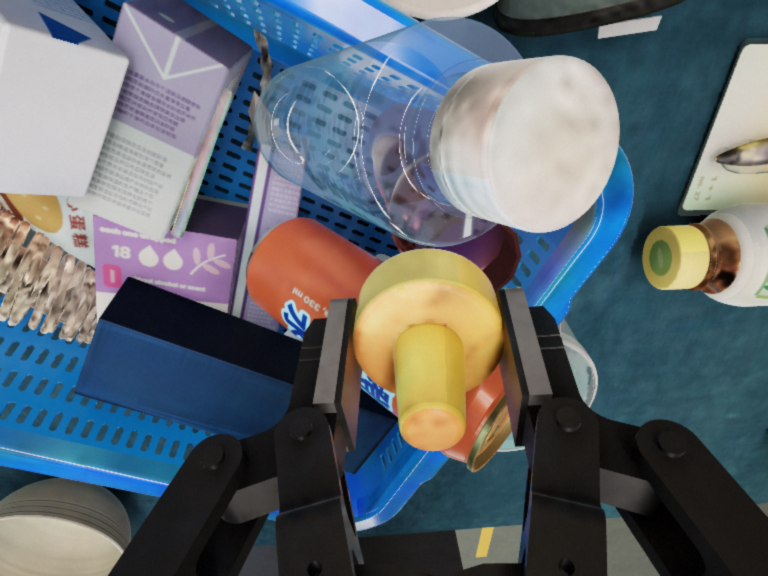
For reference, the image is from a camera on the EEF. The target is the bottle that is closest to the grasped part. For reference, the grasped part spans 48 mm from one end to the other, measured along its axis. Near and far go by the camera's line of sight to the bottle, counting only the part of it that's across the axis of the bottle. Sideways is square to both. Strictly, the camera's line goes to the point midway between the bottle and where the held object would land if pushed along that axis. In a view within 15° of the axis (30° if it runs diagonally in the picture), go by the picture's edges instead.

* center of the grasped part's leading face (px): [426, 306]
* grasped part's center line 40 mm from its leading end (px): [431, 405]
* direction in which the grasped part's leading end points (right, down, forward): [0.04, -0.53, 0.84]
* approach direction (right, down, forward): [-0.08, -0.54, 0.84]
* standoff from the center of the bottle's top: 27.3 mm
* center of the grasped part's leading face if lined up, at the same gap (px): [492, 305]
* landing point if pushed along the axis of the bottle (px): [414, 261]

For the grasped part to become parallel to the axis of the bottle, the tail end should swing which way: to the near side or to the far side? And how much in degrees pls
far side, 3 deg

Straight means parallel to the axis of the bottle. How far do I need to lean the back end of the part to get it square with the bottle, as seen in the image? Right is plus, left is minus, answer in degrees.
6°

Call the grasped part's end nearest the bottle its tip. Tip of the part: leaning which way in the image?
Right

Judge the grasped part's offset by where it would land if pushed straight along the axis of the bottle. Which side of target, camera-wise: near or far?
Near.

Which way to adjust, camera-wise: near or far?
Far.
